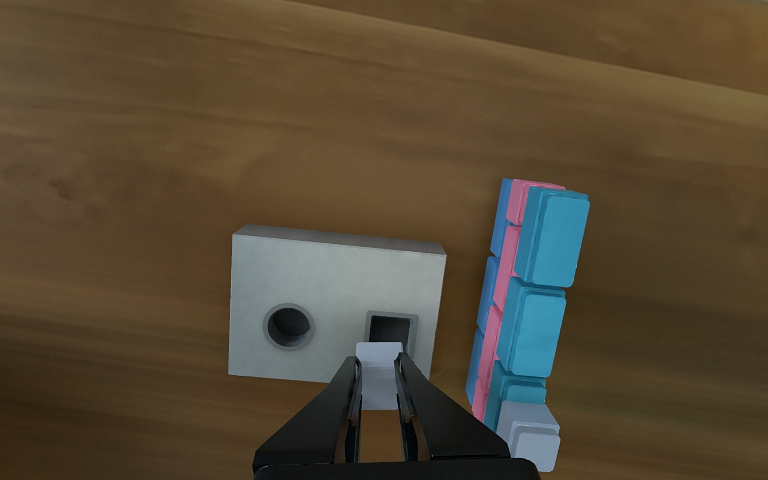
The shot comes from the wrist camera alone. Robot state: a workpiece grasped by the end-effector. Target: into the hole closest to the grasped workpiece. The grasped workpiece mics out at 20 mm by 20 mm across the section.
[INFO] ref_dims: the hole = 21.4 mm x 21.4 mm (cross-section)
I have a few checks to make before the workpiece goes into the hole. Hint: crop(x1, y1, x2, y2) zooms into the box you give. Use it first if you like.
crop(310, 290, 440, 420)
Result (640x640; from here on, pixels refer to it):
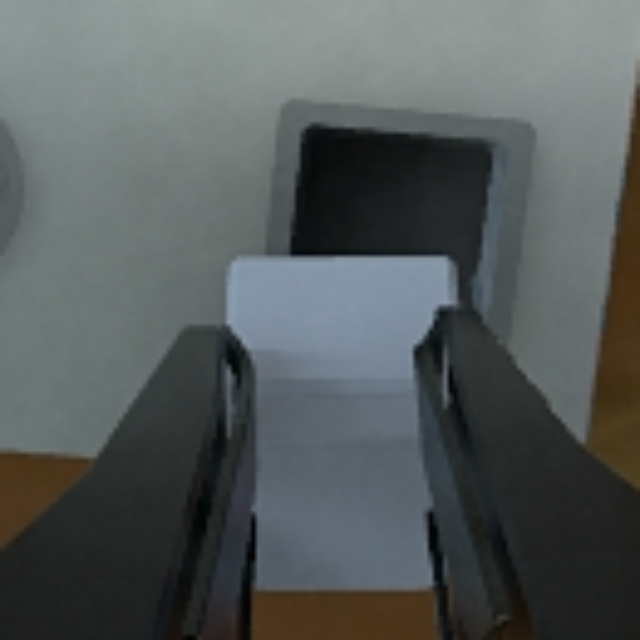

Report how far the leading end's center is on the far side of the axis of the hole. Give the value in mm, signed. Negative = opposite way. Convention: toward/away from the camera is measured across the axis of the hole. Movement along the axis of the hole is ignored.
-3

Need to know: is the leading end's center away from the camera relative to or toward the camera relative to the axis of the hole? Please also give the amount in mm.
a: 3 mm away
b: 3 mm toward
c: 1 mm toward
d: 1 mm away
b

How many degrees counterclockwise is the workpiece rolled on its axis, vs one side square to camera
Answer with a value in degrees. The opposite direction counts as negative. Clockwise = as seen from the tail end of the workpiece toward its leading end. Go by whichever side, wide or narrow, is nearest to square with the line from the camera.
-2

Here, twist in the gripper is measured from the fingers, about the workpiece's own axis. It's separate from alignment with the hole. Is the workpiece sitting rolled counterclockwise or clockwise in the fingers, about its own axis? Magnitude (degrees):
Clockwise, 2°

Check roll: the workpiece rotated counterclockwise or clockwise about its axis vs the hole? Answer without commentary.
Counterclockwise

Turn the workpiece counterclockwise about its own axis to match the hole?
No

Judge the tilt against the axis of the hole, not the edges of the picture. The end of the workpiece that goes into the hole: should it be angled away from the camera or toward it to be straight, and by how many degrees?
Away from the camera, 15°
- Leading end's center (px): (341, 341)
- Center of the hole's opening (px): (395, 229)
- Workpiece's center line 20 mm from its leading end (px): (345, 511)
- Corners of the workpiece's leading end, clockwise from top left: (229, 256), (455, 254), (447, 423), (231, 424)
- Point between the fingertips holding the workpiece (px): (342, 398)
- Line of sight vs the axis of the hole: 25°
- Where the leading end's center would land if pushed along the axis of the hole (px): (338, 208)
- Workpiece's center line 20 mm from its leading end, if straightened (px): (343, 460)
